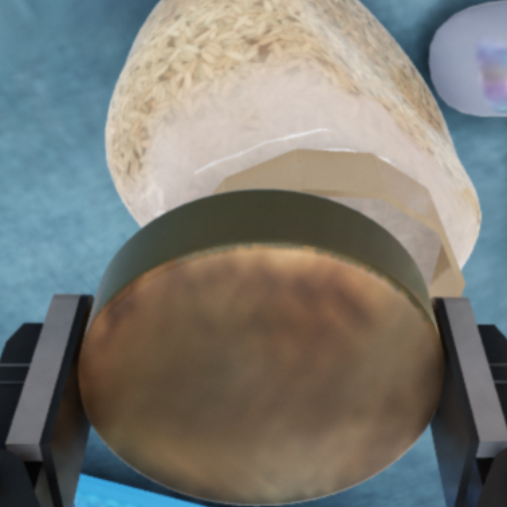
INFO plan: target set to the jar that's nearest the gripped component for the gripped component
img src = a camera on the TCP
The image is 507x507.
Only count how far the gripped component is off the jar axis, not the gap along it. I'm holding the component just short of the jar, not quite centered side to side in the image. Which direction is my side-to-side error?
Leftward.

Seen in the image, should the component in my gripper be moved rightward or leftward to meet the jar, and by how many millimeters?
Rightward, 12 mm

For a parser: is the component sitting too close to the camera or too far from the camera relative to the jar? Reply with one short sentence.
It is too close to the camera.

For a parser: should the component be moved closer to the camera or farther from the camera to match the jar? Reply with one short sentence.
It should be moved farther from the camera.

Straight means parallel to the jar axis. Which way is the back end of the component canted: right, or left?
It's canted left.

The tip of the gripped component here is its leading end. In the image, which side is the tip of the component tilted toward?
Right

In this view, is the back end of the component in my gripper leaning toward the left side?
Yes

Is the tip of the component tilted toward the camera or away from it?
away
